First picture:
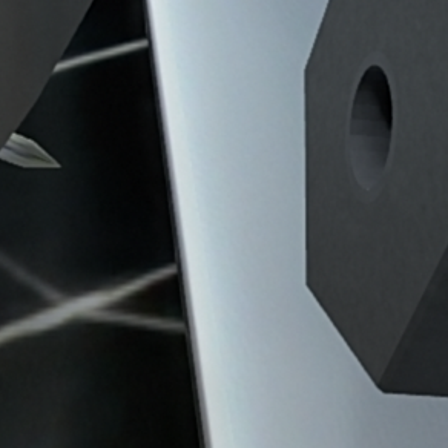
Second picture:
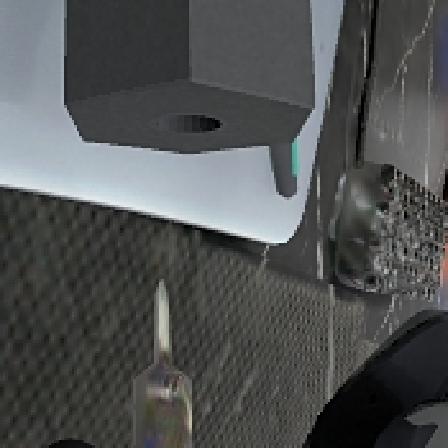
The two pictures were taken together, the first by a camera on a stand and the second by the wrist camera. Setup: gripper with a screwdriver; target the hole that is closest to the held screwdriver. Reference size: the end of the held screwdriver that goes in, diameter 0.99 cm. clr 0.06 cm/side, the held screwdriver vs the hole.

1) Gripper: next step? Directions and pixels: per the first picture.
Swing the screwdriver's rear end 16° toward the bottom of the picture and 3° to the near side, pivoting on its leading end. Move the screwdriver 6 mm toward the top of the picture and 4 mm to the near side. Then push it straight in.
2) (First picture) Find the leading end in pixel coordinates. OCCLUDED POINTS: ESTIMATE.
[61, 166]
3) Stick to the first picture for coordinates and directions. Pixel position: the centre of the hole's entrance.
[370, 126]
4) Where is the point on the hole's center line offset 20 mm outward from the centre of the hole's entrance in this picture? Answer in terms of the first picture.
[149, 107]
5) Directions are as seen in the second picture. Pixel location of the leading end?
[161, 277]
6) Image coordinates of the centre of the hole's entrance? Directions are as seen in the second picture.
[189, 124]
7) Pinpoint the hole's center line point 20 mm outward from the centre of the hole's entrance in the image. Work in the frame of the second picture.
[189, 236]
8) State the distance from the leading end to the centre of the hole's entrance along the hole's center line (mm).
27
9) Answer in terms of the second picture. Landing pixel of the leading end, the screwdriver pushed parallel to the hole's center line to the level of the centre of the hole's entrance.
[161, 131]
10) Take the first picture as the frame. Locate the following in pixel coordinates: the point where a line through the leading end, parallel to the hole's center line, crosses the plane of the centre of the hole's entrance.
[352, 190]
